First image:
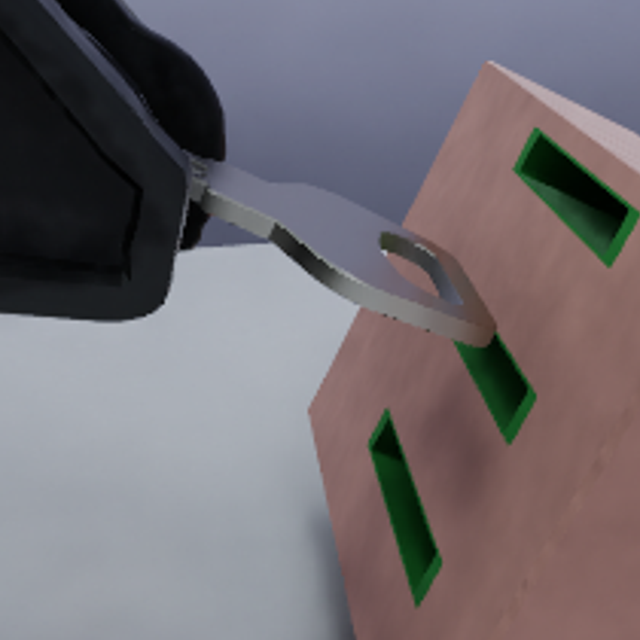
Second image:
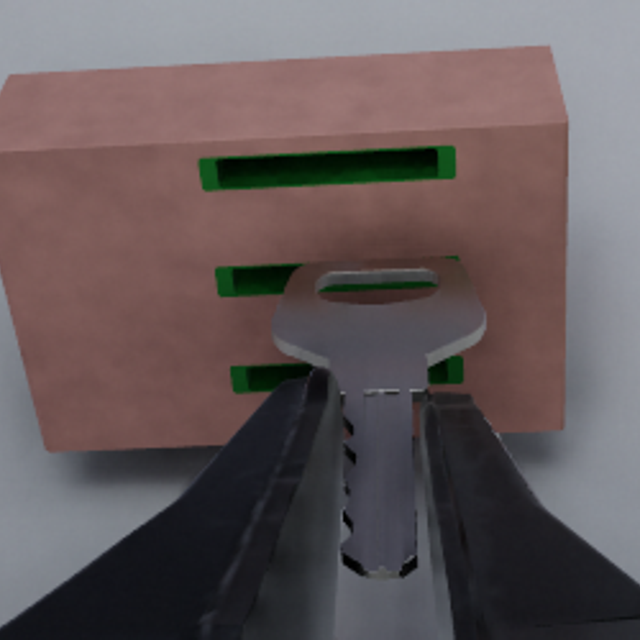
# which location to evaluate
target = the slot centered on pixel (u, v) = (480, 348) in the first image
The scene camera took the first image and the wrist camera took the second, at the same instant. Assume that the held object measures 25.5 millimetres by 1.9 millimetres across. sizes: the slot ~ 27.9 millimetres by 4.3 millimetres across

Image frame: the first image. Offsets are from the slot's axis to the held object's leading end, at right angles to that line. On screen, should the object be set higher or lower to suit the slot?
lower
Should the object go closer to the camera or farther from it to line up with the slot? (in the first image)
Farther
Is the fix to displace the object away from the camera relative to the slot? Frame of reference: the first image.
Yes
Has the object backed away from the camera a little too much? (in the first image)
No
